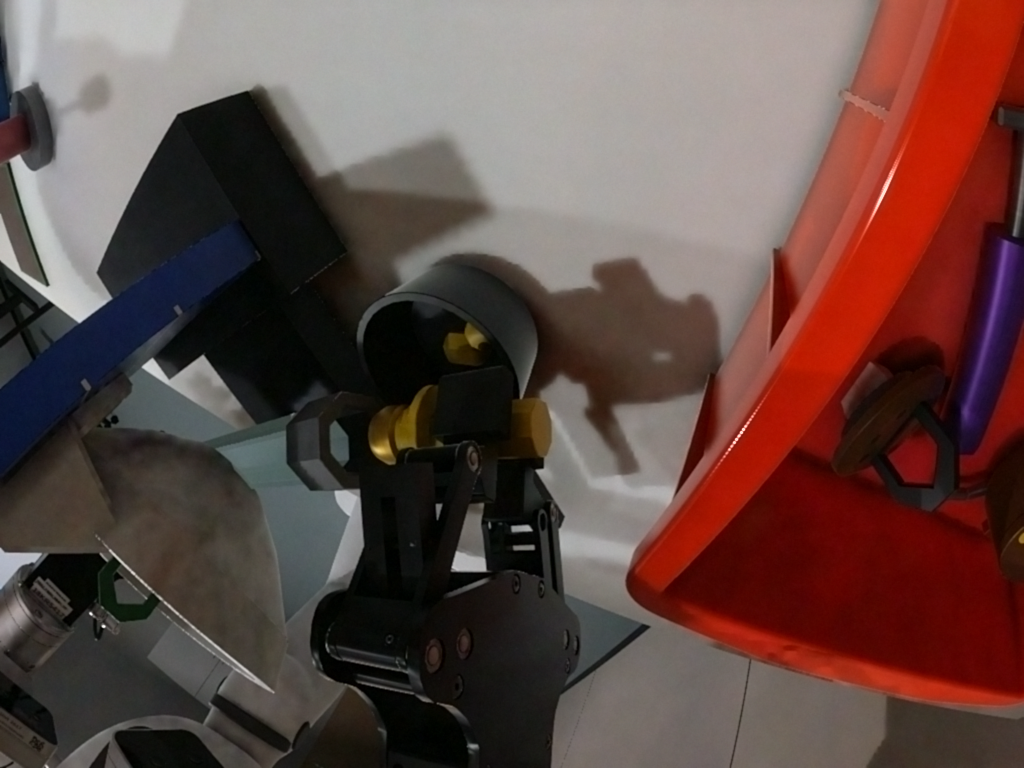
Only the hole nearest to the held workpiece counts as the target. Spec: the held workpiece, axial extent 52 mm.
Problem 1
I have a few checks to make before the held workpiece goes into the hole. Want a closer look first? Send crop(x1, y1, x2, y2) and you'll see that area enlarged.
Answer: crop(250, 230, 580, 560)
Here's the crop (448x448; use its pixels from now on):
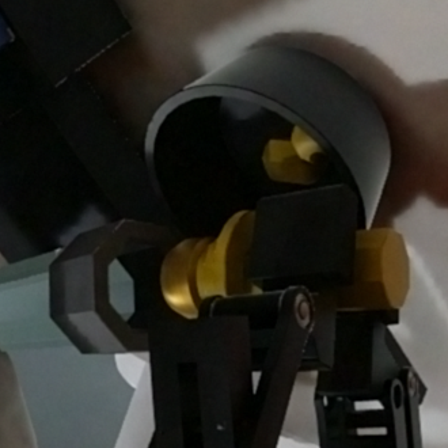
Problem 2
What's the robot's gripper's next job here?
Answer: Tilt the held workpiece's rear end 6 degrees toward the top of the picture and 12 degrees nearer to the camera, pivoting on its leading end. Shift the held workpiece 7 mm nearer to the camera. Then slide it straight in.
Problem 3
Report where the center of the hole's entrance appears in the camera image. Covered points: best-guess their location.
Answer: (147, 285)
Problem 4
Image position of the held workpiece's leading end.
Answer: (180, 279)
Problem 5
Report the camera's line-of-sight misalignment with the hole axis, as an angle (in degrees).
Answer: 37 degrees
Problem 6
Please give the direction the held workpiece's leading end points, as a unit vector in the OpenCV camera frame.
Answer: [-0.91, 0.09, 0.40]
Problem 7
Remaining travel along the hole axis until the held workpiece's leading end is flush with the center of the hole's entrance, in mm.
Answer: 3 mm
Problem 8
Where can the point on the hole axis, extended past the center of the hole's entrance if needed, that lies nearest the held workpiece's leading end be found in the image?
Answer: (155, 284)
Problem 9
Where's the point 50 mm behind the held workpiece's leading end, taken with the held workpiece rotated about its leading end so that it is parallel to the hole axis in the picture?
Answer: (357, 245)
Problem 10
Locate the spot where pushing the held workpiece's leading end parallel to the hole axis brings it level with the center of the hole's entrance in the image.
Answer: (172, 281)
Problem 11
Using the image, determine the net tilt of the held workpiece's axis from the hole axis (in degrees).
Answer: 13 degrees
